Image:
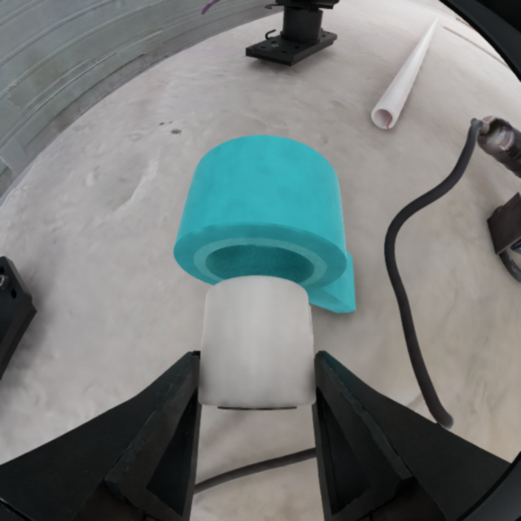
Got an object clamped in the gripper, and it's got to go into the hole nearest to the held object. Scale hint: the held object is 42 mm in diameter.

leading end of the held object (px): [257, 298]
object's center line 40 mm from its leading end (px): [257, 398]
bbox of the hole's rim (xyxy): [205, 244, 314, 287]
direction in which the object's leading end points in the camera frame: [0.00, -0.85, 0.53]
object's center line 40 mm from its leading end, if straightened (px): [249, 397]
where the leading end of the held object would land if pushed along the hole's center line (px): [259, 272]

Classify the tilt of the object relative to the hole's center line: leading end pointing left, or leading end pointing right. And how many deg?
left, 4.0°

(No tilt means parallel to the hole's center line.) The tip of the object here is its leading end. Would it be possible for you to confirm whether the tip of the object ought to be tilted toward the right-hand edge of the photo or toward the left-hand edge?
It ought to be tilted toward the right-hand edge.

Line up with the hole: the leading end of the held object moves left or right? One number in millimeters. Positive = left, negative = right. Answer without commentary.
0.0

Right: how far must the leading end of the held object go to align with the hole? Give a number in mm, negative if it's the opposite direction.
0.0

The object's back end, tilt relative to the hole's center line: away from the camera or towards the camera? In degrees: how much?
towards, 8.2°

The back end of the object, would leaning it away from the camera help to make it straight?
Yes
